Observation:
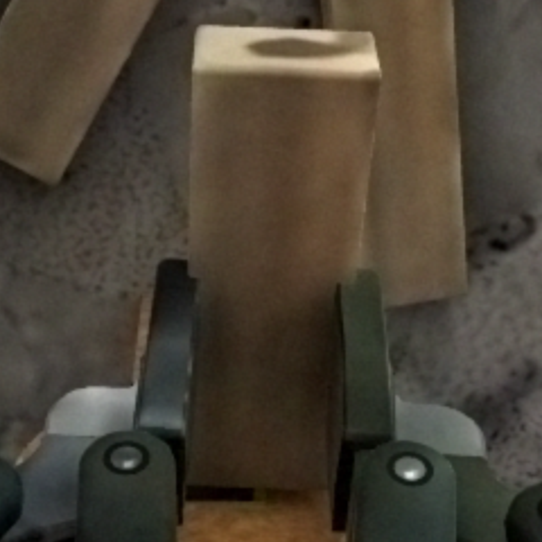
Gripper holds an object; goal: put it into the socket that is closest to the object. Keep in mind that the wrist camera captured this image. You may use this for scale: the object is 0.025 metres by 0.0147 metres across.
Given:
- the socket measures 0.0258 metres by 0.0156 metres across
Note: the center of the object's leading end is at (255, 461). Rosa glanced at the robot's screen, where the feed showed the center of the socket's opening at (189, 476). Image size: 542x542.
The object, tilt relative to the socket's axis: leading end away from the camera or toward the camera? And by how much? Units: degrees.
away, 11°

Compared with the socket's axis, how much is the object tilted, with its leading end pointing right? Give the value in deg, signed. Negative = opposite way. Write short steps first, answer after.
Leading end at (255, 461)
50 mm back along its center line: (274, 212)
If it were straight, that would be at (281, 186)
The difference has a component of 6.9 px left
At about 6.58 px/mm, that's 6.9 / 6.58 = 1.0 mm
Its rear end leans asin(1.0 / 50) = 1° that way, so its leading end points right
So: 1

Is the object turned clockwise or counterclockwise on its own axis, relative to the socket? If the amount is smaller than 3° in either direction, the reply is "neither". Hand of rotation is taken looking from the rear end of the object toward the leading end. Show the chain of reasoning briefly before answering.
Across its leading end, its midline runs from (184, 458) to (327, 463)
Matched to the socket, that would run from (184, 462) to (326, 459)
So it's rolled about 5° clockwise
So: clockwise

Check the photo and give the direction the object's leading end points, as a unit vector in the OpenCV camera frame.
[-0.04, 0.77, 0.64]

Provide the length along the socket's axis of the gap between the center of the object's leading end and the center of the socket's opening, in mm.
4.0 mm

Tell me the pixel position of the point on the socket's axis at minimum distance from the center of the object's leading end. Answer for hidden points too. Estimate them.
(191, 456)

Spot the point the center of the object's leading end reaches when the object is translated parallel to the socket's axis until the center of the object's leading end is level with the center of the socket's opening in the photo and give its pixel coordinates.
(253, 480)

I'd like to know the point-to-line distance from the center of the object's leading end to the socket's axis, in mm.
11.4 mm
